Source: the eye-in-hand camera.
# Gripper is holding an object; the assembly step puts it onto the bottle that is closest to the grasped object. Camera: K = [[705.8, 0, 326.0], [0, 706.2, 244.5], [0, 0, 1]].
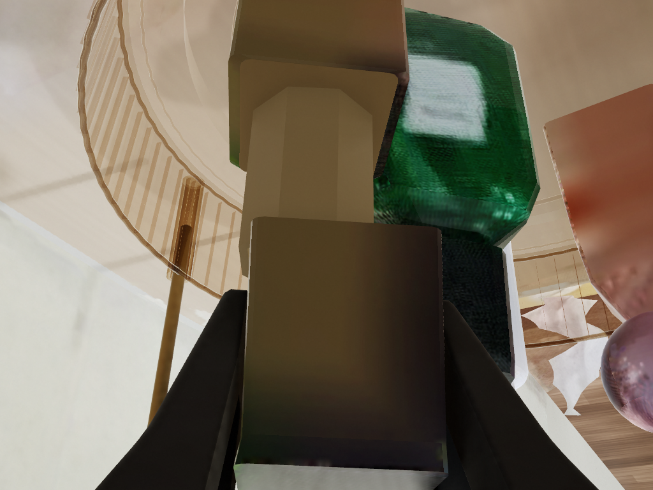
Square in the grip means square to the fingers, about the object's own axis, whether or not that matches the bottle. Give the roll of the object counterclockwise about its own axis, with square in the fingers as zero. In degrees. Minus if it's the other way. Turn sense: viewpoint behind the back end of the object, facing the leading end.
0
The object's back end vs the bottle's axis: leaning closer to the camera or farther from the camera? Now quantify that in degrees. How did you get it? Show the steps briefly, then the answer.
Leading end at (338,271)
30 mm back along its center line: (334,462)
If it were straight, that would be at (335,459)
The difference has a component of 3.1 px farther from the camera
At about 2.03 px/mm, that's 3.1 / 2.03 = 1.5 mm
Its back end leans asin(1.5 / 30) = 3° that way, so its leading end points closer to the camera
Answer: 3° farther
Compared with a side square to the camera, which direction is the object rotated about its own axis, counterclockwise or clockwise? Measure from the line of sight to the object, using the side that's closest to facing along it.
clockwise
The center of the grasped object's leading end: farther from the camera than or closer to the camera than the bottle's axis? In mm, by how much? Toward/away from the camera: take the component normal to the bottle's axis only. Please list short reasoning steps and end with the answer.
Leading end at (338,271), bottle at (305,263)
Gap along the axis ≈ 3.1 mm
Pushed straight on, it lands at (338,255)
Its miss has a component of 9.4 px closer to the camera
Scale that way ≈ 3.16 px/mm
Offset = 9.4 / 3.16 = 3.0 mm
Answer: 3.0 mm closer
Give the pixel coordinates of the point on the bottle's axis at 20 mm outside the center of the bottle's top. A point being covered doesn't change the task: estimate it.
(300,377)
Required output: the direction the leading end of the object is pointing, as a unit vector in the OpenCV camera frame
[0.03, -0.87, 0.49]
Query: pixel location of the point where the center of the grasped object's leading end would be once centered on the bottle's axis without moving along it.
(305,279)
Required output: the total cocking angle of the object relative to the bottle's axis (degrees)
3
